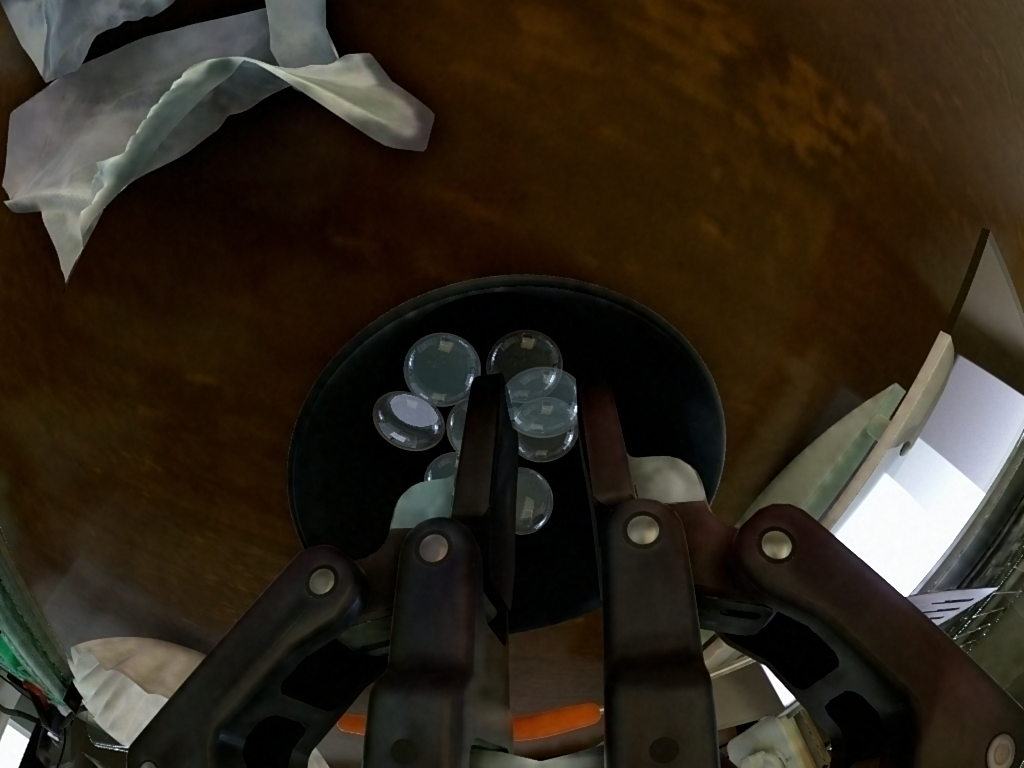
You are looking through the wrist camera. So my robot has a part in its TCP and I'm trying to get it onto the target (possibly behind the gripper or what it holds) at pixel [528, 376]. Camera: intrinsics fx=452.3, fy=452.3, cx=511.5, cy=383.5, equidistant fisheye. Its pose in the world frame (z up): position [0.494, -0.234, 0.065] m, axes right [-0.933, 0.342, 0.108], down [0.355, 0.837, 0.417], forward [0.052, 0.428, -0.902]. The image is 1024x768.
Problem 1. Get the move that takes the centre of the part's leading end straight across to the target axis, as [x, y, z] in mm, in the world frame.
[1.8, -3.2, 0.0]

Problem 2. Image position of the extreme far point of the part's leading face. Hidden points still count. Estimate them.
(553,419)

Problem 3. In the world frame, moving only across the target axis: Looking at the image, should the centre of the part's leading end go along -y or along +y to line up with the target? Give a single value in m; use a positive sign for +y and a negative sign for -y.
-0.0032

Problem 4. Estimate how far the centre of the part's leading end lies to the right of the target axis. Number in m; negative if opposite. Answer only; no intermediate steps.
0.0019

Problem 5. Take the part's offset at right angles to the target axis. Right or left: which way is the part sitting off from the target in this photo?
right

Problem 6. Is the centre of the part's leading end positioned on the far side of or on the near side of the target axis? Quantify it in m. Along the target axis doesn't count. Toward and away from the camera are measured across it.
Far side, 0.0032 m

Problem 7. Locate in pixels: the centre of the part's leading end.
(542,393)

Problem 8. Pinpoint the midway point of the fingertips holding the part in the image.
(543,400)

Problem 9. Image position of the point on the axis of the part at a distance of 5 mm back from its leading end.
(543,408)

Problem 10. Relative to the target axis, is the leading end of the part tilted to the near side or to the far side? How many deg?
Near side, 12 degrees

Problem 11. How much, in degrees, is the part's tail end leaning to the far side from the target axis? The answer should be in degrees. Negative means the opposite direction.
12

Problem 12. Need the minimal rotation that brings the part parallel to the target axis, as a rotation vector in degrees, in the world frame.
[12, -12, 0]

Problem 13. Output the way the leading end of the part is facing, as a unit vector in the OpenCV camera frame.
[0.03, -0.65, 0.76]

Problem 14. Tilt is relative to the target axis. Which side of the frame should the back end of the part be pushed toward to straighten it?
Right

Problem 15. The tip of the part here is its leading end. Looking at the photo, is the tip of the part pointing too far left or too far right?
It's pointing too far right.

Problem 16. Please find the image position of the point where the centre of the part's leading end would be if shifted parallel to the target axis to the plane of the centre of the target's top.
(539,385)

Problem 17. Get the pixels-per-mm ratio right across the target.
4.2

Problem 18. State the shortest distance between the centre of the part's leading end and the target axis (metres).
0.0037 m
